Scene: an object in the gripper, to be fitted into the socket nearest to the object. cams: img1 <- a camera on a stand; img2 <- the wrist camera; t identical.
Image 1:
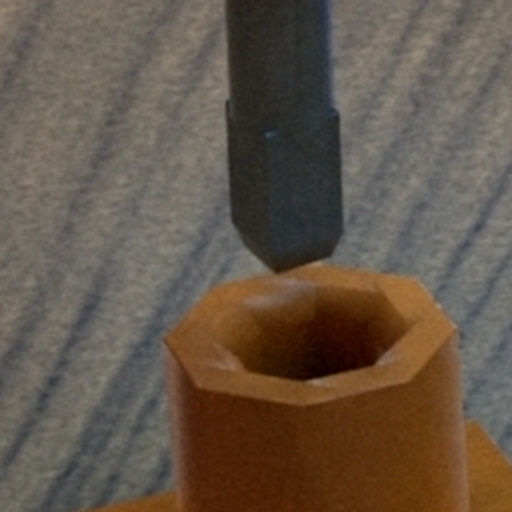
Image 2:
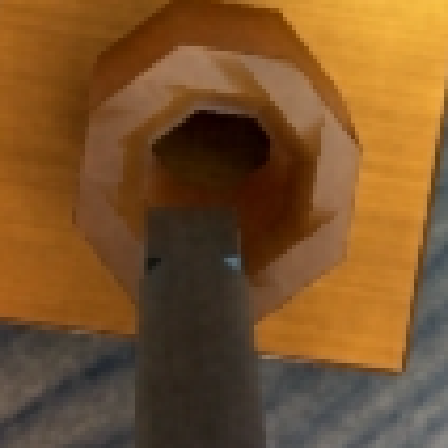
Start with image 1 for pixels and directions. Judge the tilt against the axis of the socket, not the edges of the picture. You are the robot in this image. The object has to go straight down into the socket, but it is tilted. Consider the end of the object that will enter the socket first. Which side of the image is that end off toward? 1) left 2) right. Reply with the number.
1

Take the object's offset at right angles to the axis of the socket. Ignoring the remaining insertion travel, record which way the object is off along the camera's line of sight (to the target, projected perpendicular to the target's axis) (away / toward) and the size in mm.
Toward, 3 mm

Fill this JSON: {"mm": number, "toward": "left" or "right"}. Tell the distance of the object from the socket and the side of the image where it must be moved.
{"mm": 1, "toward": "right"}

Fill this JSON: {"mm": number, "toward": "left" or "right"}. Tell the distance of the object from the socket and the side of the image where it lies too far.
{"mm": 1, "toward": "left"}

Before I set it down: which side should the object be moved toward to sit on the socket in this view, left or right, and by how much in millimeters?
Right, 1 millimeter

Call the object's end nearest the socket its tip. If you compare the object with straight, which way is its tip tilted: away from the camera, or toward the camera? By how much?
Away from the camera, 3 degrees

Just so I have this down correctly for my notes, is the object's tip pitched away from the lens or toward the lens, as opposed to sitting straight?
Away
